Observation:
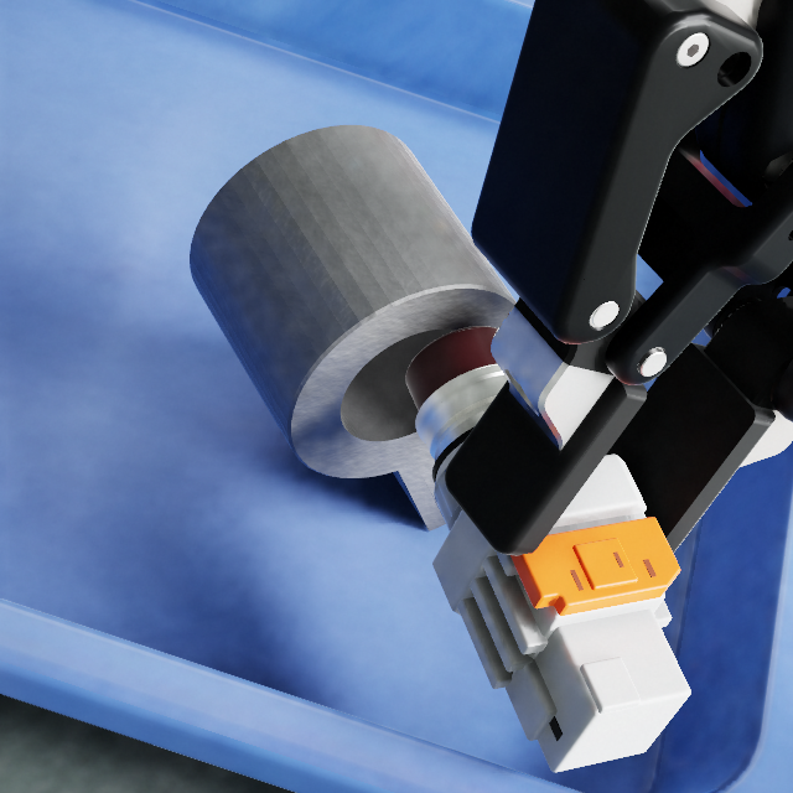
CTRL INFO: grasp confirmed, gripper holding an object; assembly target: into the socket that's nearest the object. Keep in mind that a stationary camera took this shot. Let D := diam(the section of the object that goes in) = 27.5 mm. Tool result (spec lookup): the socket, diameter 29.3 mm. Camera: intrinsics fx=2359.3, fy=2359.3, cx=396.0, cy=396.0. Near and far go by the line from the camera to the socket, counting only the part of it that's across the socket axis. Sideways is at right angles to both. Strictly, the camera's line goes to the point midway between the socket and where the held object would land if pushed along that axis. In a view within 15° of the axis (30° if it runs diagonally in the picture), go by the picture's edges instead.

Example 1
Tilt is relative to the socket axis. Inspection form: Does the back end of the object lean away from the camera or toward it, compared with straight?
The back end leans 5° away from the camera.
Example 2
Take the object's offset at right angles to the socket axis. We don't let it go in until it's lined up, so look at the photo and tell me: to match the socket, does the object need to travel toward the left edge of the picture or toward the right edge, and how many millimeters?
Toward the left edge, 10.0 mm
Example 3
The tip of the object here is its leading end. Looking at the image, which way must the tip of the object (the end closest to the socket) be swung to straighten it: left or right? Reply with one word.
left
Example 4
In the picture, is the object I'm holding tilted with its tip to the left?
No
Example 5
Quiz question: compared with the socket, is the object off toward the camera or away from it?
Toward it
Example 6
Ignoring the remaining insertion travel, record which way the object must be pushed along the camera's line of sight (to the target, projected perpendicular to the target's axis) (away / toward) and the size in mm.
Away, 2.4 mm
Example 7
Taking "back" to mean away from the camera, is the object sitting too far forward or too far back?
too far forward
